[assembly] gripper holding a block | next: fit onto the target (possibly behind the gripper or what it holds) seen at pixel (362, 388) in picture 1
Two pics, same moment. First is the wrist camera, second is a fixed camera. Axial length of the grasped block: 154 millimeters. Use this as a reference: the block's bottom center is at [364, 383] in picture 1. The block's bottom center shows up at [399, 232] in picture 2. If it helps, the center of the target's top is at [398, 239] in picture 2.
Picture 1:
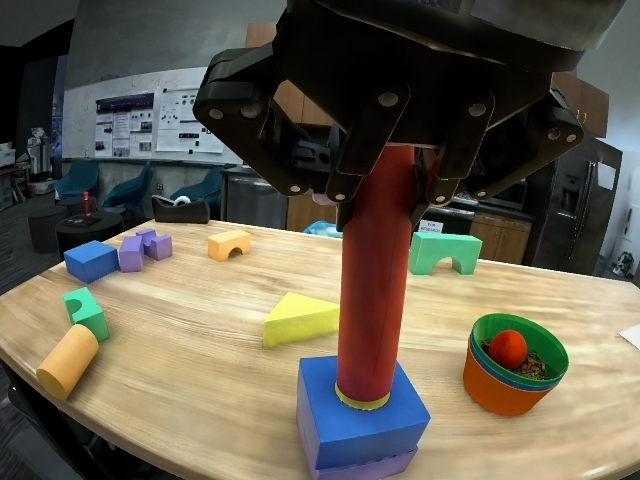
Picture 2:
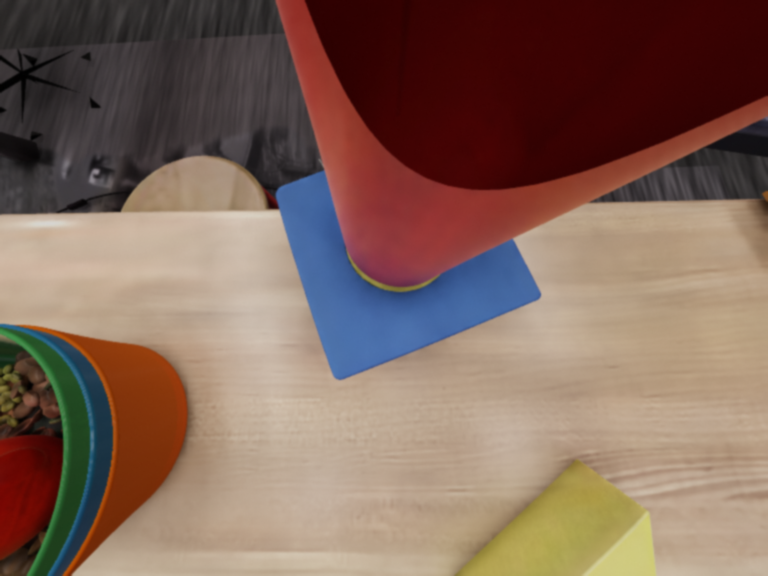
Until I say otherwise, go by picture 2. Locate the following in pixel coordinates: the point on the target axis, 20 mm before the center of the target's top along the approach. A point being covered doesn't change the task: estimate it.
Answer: [401, 210]
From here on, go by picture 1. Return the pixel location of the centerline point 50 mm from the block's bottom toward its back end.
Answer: [370, 320]
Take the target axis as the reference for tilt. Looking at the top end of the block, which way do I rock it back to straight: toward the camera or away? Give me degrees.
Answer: Toward the camera, 2°
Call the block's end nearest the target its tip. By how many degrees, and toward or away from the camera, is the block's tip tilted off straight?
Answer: 2 degrees, toward the camera.
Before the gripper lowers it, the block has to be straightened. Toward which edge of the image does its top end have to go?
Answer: Right
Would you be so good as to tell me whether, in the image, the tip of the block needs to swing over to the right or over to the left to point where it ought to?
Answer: It needs to swing 6° over to the left.
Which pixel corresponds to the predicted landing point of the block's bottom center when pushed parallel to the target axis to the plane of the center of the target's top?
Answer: [362, 388]
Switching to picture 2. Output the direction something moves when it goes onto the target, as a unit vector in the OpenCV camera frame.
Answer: [0.02, 0.19, 0.98]
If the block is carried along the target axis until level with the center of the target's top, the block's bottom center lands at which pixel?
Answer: [398, 239]
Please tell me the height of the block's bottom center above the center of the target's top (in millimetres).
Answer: 5.5 mm
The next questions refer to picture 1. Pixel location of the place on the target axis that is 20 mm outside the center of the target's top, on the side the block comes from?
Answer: [368, 368]
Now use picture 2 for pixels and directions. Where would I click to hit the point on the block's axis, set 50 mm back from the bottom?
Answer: [462, 70]
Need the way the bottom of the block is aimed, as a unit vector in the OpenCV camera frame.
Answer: [-0.08, 0.14, 0.99]
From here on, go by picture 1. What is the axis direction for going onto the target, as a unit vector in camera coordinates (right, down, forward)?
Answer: [-0.10, 0.94, 0.33]
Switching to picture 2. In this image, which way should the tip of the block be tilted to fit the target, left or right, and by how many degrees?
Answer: Right, 6 degrees
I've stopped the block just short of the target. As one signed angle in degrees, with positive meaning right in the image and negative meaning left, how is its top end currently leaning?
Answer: 6°
